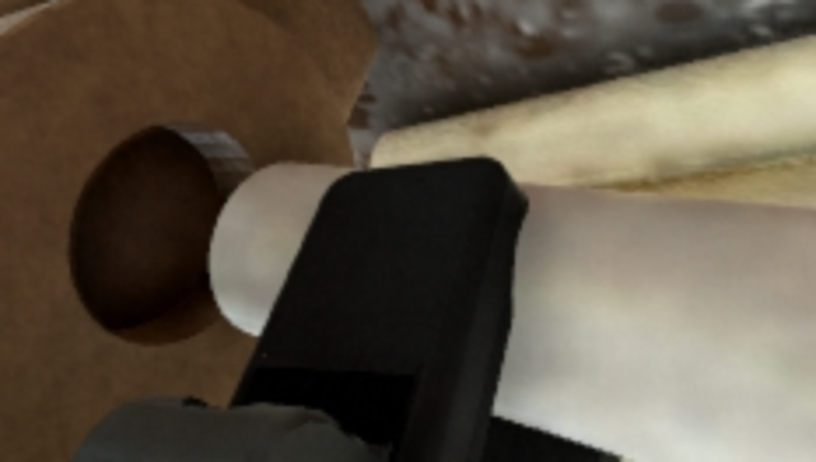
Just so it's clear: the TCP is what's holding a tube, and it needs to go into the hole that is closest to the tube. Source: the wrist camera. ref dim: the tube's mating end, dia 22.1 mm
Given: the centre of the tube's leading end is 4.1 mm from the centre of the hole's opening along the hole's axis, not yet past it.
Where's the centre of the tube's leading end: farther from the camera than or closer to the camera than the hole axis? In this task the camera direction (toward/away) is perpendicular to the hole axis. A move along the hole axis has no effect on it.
farther
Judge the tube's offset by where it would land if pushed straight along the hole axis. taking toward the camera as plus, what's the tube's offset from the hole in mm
-13.0 mm
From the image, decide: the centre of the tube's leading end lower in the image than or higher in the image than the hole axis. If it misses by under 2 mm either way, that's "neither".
neither
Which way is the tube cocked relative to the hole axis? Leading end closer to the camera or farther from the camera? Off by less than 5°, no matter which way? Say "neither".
neither
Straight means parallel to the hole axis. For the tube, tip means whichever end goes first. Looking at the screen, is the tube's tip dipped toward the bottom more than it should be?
No
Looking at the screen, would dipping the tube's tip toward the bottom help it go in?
Yes
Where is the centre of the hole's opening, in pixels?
(177, 229)
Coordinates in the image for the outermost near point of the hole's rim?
(72, 215)
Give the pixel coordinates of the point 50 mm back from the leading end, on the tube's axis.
(623, 315)
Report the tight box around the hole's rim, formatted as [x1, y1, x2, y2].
[68, 120, 266, 345]
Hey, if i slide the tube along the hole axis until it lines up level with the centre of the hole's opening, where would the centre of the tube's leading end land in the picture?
(260, 243)
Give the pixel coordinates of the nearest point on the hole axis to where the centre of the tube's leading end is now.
(195, 231)
